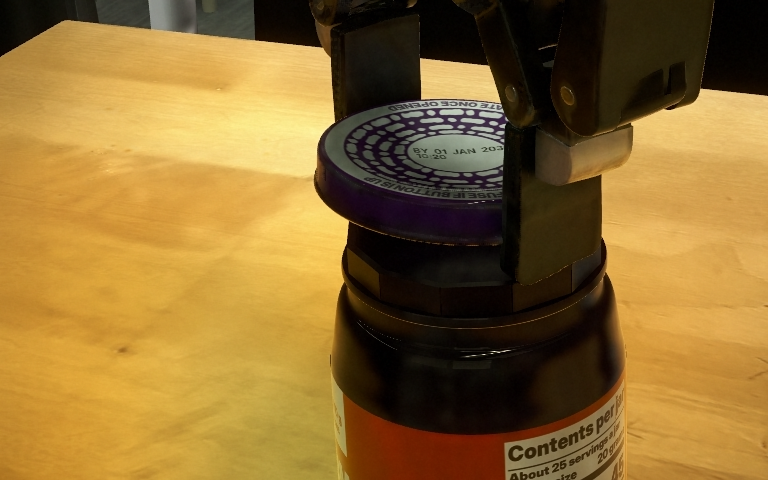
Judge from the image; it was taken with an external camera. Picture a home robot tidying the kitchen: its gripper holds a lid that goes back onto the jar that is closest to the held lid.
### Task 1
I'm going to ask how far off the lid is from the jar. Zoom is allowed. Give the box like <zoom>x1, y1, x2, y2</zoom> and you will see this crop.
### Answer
<zoom>240, 20, 700, 480</zoom>
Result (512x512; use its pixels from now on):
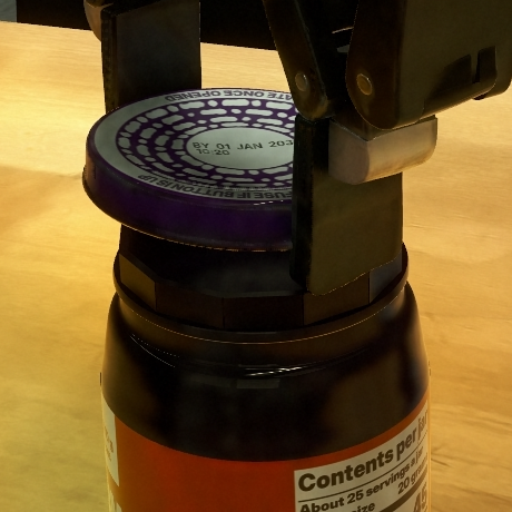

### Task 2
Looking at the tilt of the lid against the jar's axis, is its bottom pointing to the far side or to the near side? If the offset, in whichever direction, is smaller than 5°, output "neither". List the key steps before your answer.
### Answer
Bottom at [241, 183]
10 mm back along its center line: [244, 139]
If it were straight, that would be at [239, 140]
The difference has a component of 0.8 px to the far side
At about 1.97 px/mm, that's 0.8 / 1.97 = 0.4 mm
Its top leans asin(0.4 / 10) = 2° that way, so its bottom points to the near side
=> neither

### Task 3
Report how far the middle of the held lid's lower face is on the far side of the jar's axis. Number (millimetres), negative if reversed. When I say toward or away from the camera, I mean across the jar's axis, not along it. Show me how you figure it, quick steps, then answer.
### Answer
Bottom at [241, 183], jar at [258, 228]
Gap along the axis ≈ 7.5 mm
Pushed straight on, it lands at [243, 215]
Its miss has a component of 13.8 px to the far side
Scale that way ≈ 2.14 px/mm
Offset = 13.8 / 2.14 = 6.4 mm
=> 6.4

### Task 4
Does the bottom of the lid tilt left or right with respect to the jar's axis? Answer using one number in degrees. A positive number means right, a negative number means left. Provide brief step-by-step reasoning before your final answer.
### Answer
Bottom at [241, 183]
10 mm back along its center line: [244, 139]
If it were straight, that would be at [239, 140]
The difference has a component of 4.3 px right
At about 4.83 px/mm, that's 4.3 / 4.83 = 0.9 mm
Its top leans asin(0.9 / 10) = 5° that way, so its bottom points left
=> -5

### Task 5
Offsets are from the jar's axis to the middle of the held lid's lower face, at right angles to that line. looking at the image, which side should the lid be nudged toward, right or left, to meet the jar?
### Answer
right

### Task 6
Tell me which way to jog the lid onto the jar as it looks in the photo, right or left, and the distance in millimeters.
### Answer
Right, 3.2 millimeters
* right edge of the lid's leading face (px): [401, 189]
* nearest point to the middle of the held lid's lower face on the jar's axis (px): [257, 196]
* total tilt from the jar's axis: 6°
